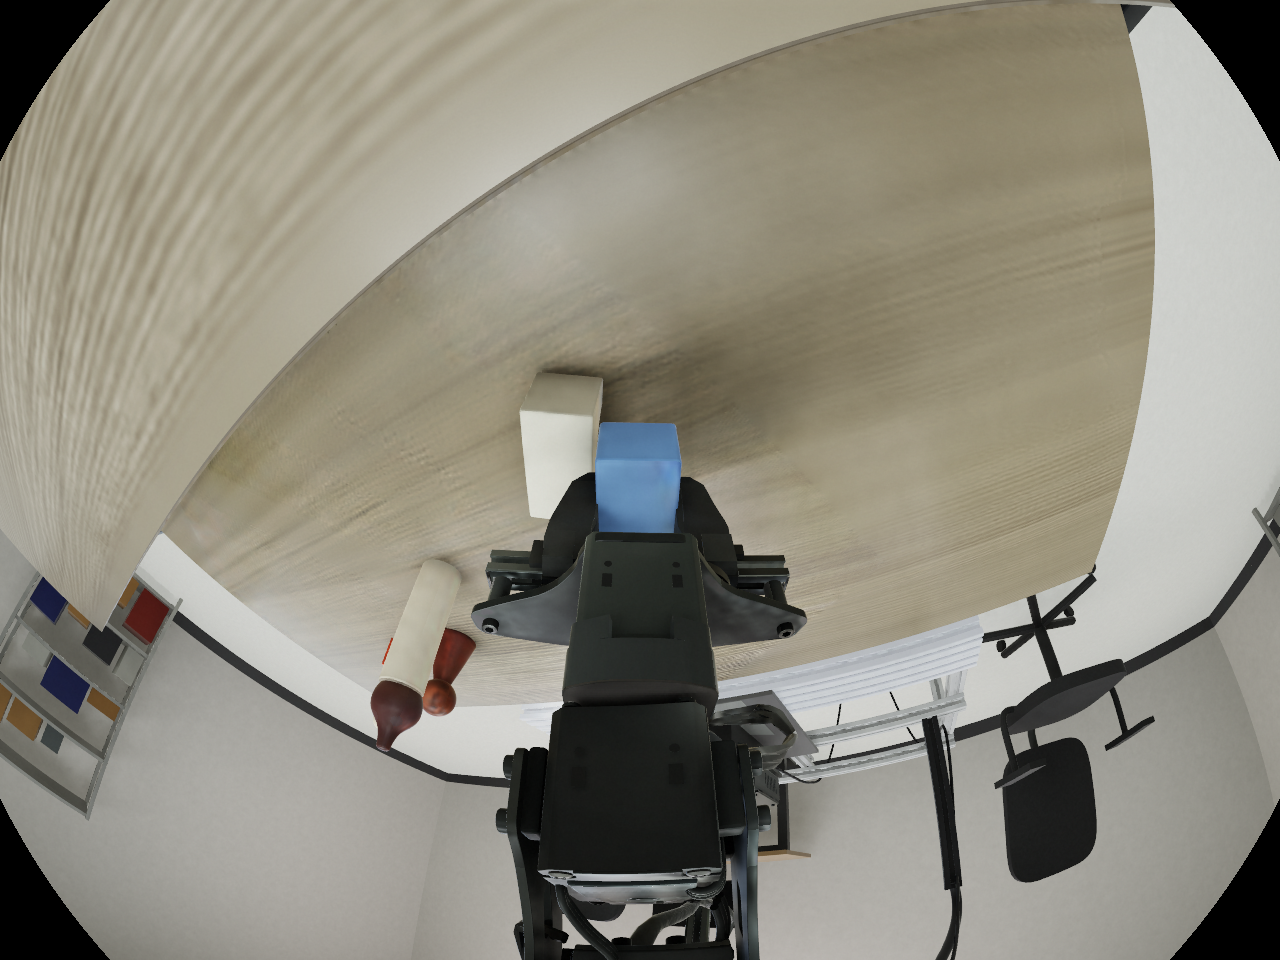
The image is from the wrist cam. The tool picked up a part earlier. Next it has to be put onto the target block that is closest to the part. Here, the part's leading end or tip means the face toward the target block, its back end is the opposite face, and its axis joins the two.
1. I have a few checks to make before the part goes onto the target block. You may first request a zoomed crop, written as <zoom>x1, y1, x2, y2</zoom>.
<zoom>400, 240, 870, 710</zoom>
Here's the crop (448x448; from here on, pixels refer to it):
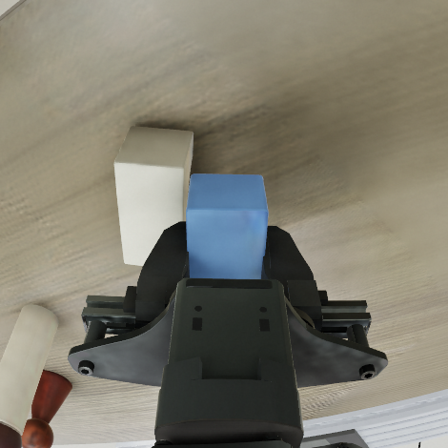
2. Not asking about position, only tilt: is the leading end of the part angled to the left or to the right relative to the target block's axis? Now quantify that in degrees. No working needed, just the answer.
left, 3°
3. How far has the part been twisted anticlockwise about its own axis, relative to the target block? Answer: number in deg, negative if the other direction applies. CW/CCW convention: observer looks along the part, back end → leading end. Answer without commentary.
4
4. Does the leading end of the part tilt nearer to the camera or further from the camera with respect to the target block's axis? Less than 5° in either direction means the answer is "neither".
further
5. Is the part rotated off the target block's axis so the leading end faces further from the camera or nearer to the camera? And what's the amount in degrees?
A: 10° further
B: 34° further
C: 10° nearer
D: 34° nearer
A
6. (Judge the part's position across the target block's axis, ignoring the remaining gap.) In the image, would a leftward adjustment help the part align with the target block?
Yes
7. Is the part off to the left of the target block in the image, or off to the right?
It's off to the right.
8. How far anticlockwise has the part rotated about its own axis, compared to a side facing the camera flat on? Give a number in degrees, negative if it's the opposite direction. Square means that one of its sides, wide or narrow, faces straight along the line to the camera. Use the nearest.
-1
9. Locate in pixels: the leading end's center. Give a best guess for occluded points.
[225, 236]
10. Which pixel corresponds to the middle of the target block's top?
[150, 221]
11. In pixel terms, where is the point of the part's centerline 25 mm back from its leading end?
[225, 273]
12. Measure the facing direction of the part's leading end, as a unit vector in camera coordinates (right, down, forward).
[-0.01, -0.55, 0.83]
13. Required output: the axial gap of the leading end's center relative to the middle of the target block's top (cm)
0.7 cm
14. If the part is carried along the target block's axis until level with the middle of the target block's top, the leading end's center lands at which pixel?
[226, 226]
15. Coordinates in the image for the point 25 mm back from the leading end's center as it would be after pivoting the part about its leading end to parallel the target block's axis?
[220, 281]
